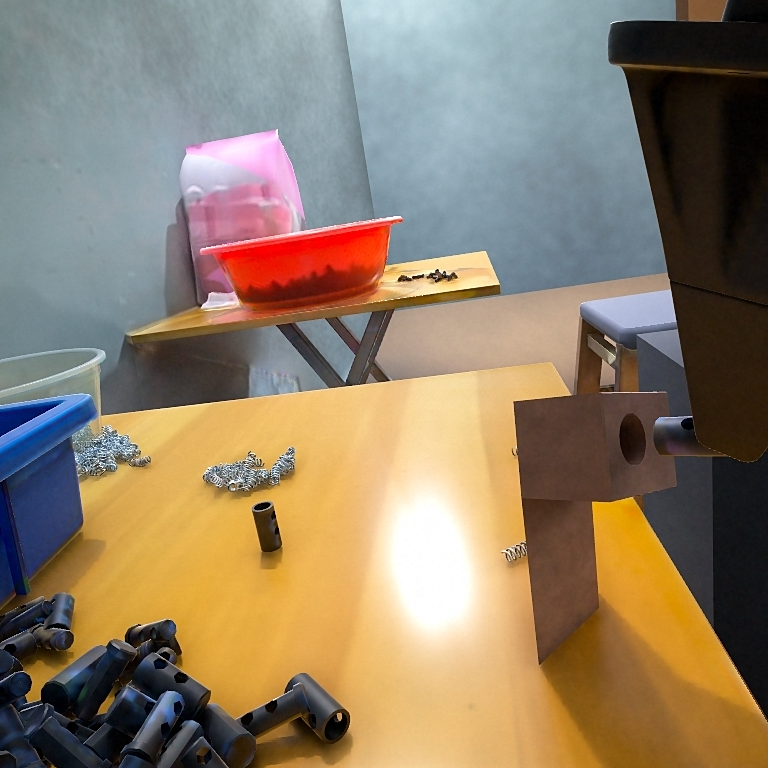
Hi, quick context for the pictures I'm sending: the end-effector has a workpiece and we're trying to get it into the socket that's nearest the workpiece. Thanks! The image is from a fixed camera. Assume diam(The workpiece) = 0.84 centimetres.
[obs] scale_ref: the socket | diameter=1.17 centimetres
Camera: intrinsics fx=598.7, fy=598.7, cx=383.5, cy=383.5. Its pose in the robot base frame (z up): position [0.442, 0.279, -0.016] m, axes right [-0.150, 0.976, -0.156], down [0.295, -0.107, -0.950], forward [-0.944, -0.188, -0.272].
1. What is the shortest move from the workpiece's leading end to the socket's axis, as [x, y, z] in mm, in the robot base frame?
[2.0, -1.6, 0.5]

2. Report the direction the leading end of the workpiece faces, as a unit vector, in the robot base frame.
[-0.54, -0.83, -0.16]

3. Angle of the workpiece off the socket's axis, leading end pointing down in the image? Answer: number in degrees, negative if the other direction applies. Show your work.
Leading end at (659, 436)
10 mm back along its center line: (708, 435)
If it were straight, that would be at (707, 434)
The difference has a component of 1.1 px down in the image
At about 4.82 px/mm, that's 1.1 / 4.82 = 0.2 mm
Its back end leans asin(0.2 / 10) = 1° that way, so its leading end points up in the image
So: -1

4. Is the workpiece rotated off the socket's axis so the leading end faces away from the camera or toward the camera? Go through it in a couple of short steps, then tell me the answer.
If it were straight, the workpiece would be seen about 65° from end-on
It's seen about 69° from end-on
Its back end leans 69 - 65 = 4° away from the camera, so its leading end points toward the camera
So: toward

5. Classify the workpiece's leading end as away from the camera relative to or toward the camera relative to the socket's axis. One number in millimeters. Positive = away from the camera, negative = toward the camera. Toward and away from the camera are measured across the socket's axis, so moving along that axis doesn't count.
2.5

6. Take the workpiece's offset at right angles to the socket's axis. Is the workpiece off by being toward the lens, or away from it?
Away from the lens, 2.5 mm.
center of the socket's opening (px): (632, 439)
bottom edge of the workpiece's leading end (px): (660, 455)
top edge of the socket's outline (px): (630, 413)
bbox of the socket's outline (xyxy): [619, 413, 645, 466]
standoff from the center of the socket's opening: 4.9 mm
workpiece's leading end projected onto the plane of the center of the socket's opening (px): (638, 437)
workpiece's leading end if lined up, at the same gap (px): (654, 438)
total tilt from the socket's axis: 5°
